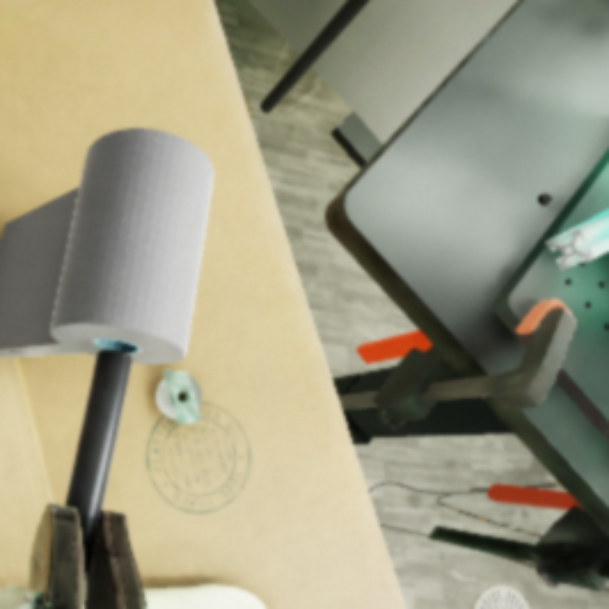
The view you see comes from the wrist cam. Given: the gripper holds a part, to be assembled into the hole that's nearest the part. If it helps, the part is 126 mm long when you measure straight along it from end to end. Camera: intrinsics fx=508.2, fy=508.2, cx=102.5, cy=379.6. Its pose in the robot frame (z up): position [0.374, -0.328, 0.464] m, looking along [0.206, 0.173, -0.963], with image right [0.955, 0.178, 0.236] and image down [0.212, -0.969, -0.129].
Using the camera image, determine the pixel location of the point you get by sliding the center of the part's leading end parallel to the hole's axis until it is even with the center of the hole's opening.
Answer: (116, 347)
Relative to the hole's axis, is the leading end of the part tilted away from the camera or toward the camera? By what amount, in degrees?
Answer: Toward, 4 degrees
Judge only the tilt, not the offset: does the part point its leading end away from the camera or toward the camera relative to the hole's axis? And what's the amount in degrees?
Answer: Toward, 4 degrees
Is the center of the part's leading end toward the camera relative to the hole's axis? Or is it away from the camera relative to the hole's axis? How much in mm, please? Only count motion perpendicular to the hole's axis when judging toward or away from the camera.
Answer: Unclear from this view: somewhere between 4.0 mm toward and 8.0 mm away. A closer look or another angle would help.
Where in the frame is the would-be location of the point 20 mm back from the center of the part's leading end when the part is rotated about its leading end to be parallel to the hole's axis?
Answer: (103, 418)
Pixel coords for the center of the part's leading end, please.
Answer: (116, 351)
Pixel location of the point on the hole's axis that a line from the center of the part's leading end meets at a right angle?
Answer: (116, 350)
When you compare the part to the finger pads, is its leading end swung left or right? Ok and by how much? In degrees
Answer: 0 degrees
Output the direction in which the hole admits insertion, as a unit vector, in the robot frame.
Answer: [0.00, 1.00, 0.00]
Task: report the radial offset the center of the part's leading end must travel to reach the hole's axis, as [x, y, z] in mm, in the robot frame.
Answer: [-0.3, 0.0, 1.6]
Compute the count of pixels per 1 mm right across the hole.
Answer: 3.4
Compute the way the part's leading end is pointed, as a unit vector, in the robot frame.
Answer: [0.01, 1.00, 0.07]
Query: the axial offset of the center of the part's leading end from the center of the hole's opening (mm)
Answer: 1.3 mm
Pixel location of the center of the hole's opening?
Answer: (117, 346)
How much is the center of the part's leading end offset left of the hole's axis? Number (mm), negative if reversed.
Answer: 0.0
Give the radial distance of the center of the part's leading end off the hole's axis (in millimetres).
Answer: 1.6 mm
